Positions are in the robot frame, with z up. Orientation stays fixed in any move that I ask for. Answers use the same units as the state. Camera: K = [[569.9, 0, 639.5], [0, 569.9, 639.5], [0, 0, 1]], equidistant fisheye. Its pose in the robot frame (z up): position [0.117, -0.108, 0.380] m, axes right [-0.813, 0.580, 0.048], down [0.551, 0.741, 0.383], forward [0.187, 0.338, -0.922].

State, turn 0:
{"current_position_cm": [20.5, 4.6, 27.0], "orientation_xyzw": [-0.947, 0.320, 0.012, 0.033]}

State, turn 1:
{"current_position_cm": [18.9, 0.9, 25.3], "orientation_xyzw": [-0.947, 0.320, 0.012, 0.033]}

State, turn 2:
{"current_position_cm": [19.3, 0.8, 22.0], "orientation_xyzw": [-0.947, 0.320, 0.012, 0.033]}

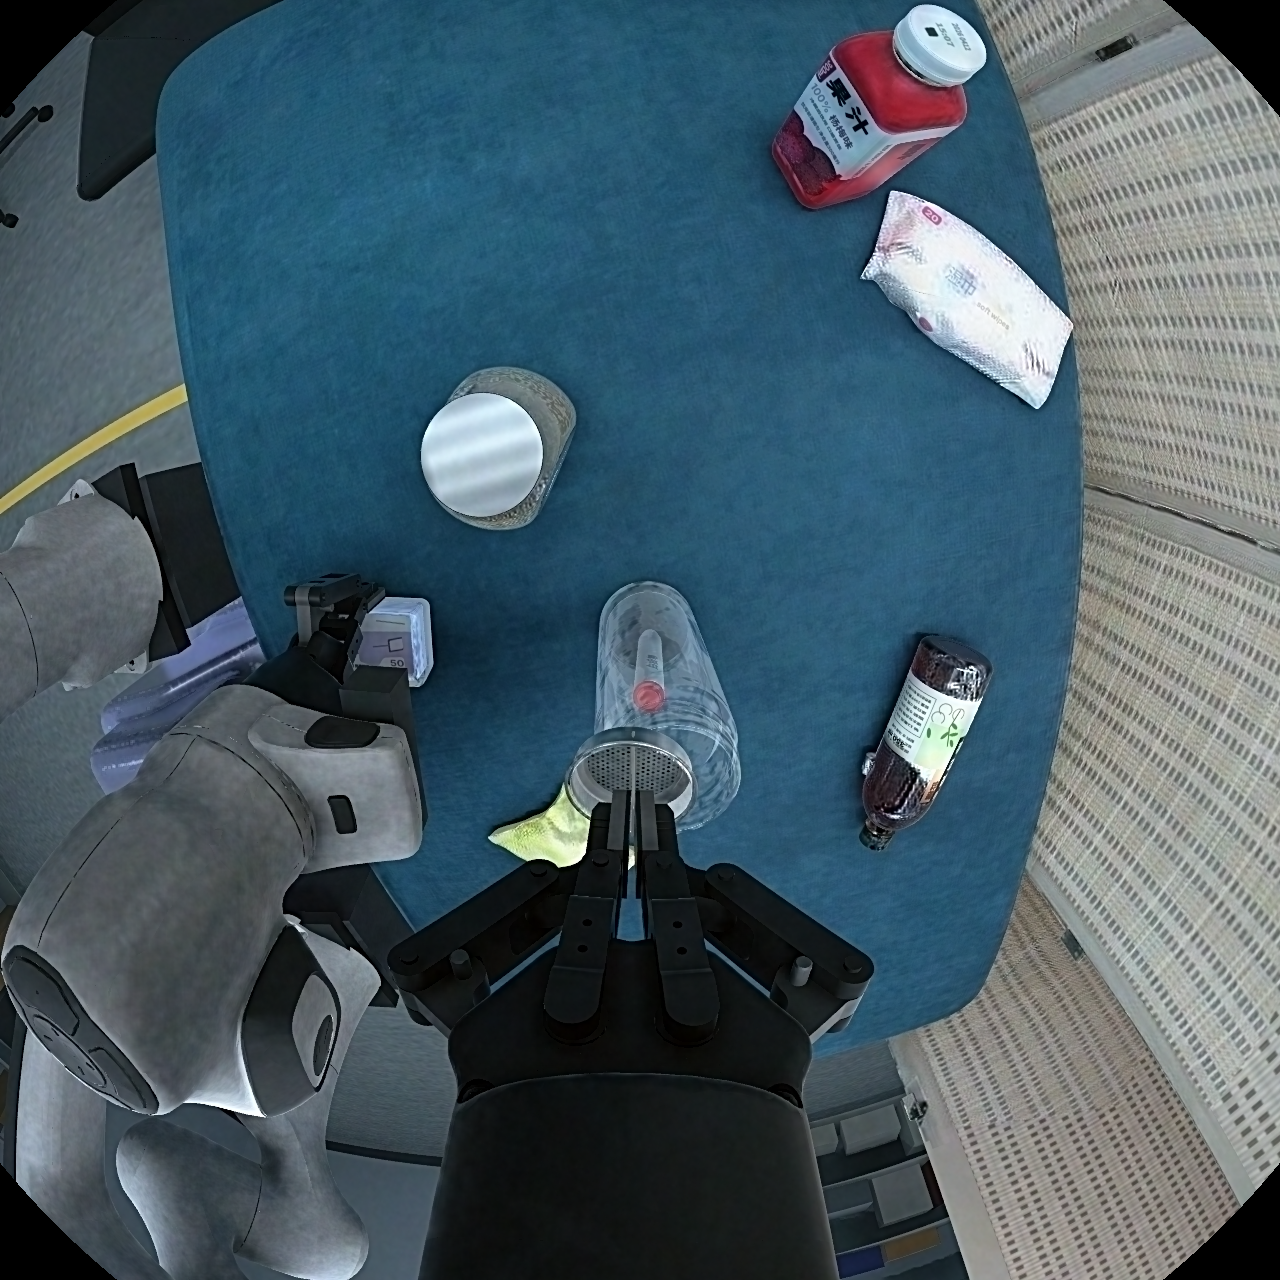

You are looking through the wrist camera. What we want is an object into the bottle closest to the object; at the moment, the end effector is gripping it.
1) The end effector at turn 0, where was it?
[20.5, 4.6, 27.0]
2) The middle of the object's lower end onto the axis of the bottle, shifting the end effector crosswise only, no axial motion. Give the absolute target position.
[18.8, 2.9, 22.0]
